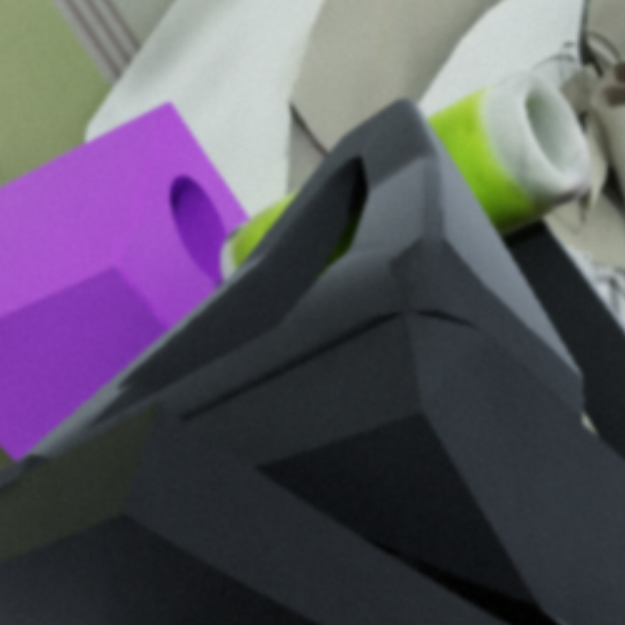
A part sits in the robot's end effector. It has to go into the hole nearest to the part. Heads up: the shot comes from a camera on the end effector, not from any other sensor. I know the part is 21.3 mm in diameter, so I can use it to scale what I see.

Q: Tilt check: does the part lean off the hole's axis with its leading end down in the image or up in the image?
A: down
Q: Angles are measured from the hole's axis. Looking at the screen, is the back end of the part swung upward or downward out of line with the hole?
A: upward
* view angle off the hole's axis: 66.6°
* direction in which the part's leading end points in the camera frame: [-0.73, 0.37, 0.58]
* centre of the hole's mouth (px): (201, 227)
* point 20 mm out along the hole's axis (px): (290, 188)
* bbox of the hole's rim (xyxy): [170, 175, 230, 280]
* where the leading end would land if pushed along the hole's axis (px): (212, 296)
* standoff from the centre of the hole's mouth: 10.6 mm
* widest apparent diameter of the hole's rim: 113 px
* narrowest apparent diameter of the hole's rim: 45 px
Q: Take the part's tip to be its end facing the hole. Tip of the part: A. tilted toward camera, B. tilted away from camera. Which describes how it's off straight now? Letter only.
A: B
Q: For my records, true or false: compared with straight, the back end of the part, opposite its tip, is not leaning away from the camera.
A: True
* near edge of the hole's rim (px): (178, 234)
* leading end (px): (260, 276)
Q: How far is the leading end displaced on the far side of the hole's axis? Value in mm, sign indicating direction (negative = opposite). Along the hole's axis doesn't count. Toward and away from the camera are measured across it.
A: -7.8
